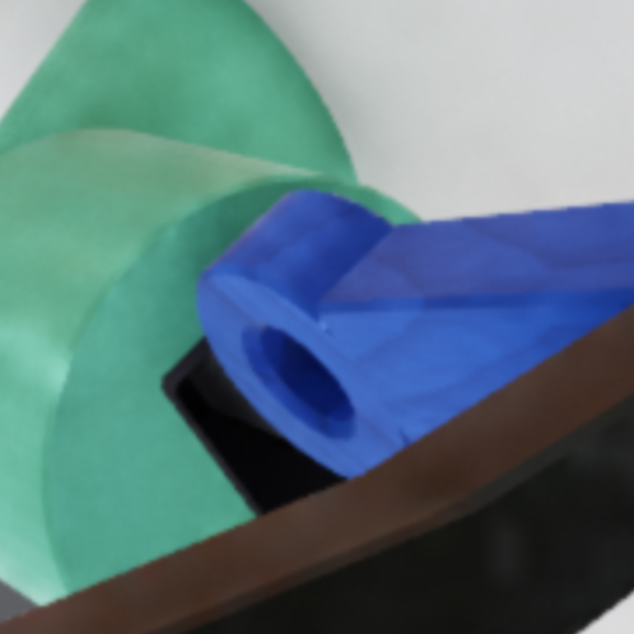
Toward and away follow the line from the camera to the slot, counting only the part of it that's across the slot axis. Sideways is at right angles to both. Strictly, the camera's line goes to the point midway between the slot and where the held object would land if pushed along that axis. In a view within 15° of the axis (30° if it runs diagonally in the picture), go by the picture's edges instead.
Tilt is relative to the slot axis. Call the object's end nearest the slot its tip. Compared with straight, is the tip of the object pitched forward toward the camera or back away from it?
The tip is pitched back away from the camera.
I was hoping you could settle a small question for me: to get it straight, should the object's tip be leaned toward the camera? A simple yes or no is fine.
Yes
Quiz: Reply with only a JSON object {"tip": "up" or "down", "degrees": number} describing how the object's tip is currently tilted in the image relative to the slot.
{"tip": "down", "degrees": 10}
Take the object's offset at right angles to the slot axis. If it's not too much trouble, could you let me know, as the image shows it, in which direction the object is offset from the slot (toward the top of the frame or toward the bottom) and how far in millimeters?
Toward the top of the frame, 7.2 mm
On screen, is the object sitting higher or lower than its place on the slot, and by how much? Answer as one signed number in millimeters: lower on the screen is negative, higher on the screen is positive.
+7.2 mm
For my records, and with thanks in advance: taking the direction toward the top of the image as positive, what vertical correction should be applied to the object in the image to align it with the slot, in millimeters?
-7.2 mm
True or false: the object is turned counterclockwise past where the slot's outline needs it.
False
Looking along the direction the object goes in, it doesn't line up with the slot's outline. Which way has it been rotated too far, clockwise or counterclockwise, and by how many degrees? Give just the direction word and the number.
clockwise 3
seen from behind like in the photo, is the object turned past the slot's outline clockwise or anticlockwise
clockwise
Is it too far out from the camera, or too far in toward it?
Too far in toward the camera, 8.0 mm.
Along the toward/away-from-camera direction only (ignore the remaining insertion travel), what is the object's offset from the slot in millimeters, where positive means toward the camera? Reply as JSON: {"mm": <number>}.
{"mm": 8.0}
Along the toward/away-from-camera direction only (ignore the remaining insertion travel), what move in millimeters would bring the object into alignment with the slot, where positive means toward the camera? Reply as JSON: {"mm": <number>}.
{"mm": -8.0}
